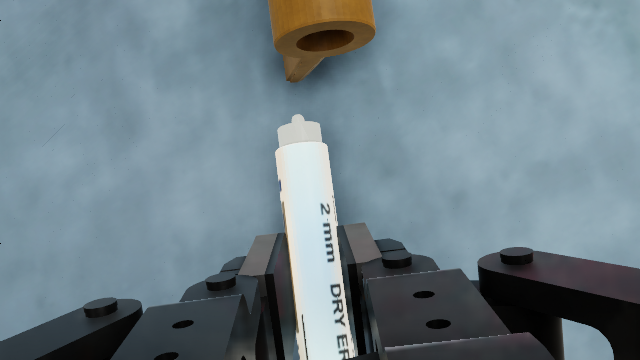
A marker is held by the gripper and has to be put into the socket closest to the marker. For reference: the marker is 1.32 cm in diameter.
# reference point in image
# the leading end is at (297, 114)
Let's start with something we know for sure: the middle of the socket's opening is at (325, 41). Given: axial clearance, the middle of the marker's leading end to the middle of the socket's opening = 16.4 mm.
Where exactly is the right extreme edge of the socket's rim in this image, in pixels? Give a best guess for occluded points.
(354, 36)
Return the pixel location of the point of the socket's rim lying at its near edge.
(324, 30)
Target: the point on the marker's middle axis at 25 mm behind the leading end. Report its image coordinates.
(309, 211)
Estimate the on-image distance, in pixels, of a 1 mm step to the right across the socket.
4.0
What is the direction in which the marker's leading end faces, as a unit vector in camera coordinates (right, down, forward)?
[-0.12, -0.98, 0.18]
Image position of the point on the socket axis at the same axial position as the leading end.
(334, 104)
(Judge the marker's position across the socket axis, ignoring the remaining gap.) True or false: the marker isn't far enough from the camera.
False
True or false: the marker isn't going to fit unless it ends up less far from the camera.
True
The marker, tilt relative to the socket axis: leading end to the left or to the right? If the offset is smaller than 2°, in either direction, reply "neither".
neither
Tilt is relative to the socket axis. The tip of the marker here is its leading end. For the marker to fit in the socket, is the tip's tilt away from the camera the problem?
Yes
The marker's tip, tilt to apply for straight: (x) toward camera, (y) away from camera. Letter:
x
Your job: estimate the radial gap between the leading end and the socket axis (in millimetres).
10.5
